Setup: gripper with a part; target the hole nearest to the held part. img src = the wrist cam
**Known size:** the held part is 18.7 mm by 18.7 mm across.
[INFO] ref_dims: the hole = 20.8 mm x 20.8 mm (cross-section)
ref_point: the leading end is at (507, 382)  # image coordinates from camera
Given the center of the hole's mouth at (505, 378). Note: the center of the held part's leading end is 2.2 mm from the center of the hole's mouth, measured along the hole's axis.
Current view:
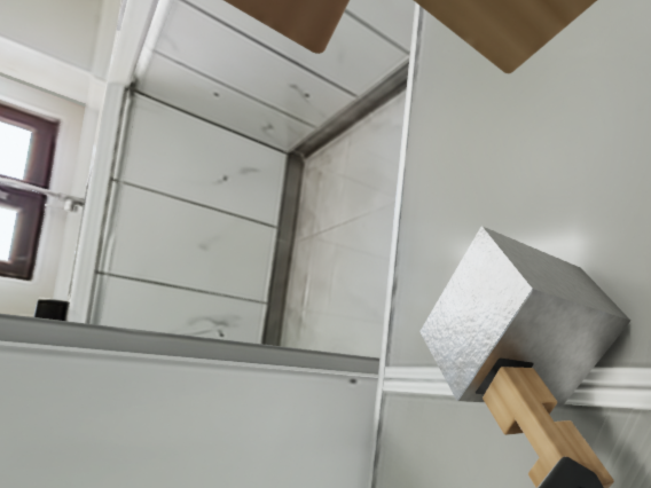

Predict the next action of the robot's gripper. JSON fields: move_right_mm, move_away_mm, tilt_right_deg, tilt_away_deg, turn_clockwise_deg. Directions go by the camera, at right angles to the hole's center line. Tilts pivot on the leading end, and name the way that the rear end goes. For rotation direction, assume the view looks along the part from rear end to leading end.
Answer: {"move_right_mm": 0.0, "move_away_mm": -0.5, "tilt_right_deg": -1, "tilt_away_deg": 0, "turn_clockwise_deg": 5}
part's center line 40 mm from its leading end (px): (555, 454)
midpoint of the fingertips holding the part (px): (561, 483)
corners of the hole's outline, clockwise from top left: (499, 357), (534, 362), (510, 396), (474, 393)
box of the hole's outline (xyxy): [474, 357, 534, 396]
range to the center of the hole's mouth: 19.9 cm
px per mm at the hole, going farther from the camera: 1.3
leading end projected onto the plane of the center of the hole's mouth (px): (505, 378)
